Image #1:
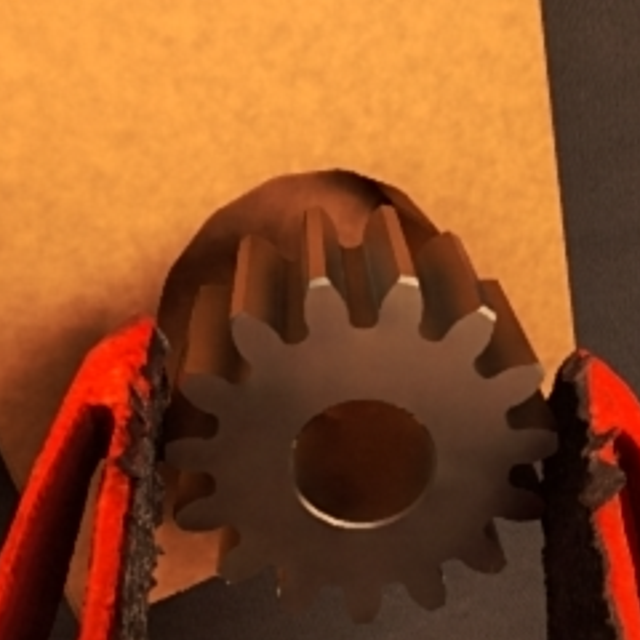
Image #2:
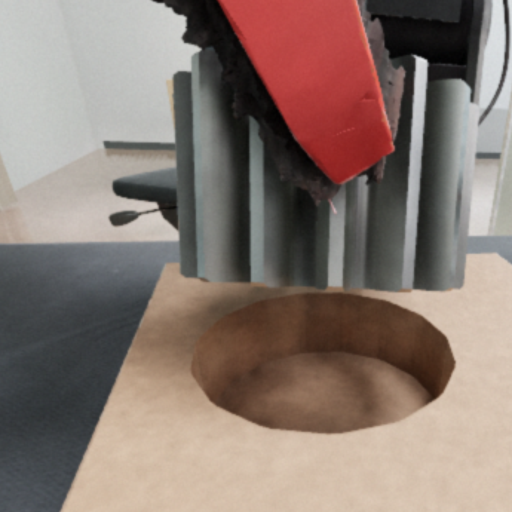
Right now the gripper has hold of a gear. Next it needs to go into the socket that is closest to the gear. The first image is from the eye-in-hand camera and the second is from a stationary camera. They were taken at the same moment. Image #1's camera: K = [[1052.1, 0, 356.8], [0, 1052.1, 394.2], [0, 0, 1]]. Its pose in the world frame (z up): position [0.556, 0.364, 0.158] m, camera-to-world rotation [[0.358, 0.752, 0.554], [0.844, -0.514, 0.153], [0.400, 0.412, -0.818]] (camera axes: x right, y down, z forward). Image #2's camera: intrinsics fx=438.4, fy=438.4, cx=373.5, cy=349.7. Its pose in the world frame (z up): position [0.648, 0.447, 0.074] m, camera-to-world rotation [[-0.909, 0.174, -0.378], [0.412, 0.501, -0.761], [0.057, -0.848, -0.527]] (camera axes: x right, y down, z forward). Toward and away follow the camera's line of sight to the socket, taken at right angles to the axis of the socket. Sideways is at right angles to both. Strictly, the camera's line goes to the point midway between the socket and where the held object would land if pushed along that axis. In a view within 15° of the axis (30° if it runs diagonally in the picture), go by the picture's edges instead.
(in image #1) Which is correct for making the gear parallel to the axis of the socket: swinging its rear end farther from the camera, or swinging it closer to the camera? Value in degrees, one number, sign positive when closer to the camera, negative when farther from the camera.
-14

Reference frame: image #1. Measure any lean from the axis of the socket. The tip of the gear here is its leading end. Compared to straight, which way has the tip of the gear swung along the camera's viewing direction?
Away from the camera
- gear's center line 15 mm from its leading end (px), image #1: [357, 420]
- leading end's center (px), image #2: [326, 281]
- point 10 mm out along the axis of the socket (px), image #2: [327, 293]
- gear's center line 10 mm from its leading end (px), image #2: [328, 215]
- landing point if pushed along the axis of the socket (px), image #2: [326, 346]

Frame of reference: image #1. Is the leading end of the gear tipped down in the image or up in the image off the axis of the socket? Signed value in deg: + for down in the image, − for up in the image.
-15

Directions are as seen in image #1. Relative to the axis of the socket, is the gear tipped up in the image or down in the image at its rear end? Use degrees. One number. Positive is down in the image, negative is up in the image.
15
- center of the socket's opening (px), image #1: [313, 330]
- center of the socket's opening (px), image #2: [327, 345]
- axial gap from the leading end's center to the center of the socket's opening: 12 mm
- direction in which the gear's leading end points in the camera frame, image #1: [-0.06, -0.44, 0.89]
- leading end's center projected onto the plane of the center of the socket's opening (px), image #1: [315, 330]
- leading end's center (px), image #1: [350, 365]

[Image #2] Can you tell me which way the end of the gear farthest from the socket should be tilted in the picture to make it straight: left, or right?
Left

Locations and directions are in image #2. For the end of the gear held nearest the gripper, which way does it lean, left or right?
right
